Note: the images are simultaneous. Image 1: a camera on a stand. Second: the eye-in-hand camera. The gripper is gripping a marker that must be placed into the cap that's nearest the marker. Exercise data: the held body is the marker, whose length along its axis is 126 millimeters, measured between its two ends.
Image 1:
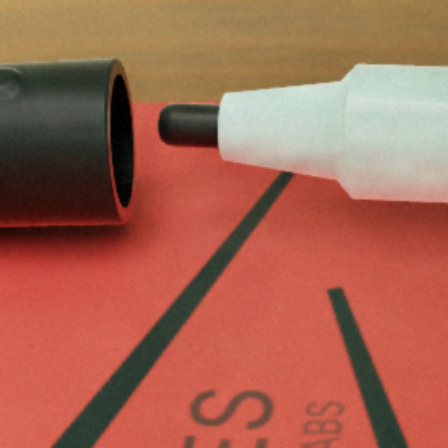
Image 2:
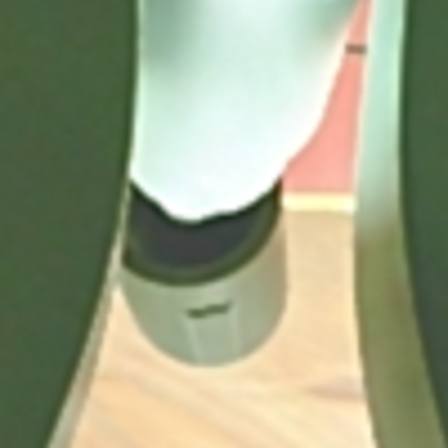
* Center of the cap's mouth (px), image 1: (122, 141)

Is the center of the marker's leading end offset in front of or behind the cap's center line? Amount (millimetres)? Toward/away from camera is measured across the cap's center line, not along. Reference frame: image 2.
1.9 mm in front

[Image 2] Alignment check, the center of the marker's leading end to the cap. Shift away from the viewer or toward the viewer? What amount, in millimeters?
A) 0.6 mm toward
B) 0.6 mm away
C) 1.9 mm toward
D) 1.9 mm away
D
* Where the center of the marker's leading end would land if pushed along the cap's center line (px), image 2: (190, 212)
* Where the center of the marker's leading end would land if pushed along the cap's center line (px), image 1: (118, 125)
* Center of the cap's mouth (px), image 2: (183, 188)
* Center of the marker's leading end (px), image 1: (160, 124)
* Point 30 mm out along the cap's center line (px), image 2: (155, 64)

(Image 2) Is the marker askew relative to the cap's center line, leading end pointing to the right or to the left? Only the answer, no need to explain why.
Left

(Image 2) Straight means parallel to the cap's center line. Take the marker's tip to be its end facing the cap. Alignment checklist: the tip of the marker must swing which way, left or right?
right
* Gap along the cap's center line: 3.9 mm
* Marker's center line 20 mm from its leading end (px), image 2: (204, 116)
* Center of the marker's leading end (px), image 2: (187, 199)
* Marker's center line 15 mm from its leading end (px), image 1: (323, 130)

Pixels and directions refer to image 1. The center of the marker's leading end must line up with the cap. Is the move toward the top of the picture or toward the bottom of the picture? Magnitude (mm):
1.4 mm down

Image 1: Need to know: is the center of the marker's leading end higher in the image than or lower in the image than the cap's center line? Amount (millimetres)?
1.4 mm higher

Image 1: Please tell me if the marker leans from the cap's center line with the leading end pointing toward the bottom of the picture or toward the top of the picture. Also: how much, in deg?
4.0° up

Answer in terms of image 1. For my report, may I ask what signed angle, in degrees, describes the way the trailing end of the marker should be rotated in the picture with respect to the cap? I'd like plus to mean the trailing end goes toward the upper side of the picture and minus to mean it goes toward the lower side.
+4.0°
